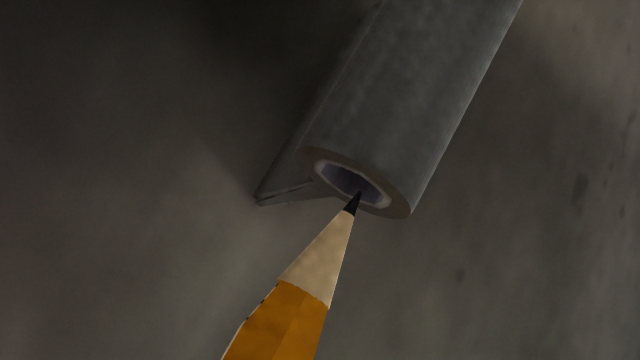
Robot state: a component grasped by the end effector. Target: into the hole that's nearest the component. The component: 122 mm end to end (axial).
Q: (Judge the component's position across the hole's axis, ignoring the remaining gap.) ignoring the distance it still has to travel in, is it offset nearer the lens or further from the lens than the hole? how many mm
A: nearer the lens, 2.2 mm
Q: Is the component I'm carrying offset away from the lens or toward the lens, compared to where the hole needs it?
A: It's offset toward the lens.
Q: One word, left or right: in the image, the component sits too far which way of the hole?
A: right
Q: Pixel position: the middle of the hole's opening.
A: (351, 184)
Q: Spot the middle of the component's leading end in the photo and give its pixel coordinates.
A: (360, 191)
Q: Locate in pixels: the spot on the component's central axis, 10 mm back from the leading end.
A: (308, 285)
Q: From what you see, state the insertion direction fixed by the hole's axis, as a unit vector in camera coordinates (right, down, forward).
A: [0.48, -0.83, 0.30]
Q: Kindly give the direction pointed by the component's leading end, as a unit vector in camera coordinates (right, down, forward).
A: [0.48, -0.83, 0.29]
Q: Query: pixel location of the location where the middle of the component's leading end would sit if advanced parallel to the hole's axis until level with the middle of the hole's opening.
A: (365, 183)
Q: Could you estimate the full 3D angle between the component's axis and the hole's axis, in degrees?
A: 0.4
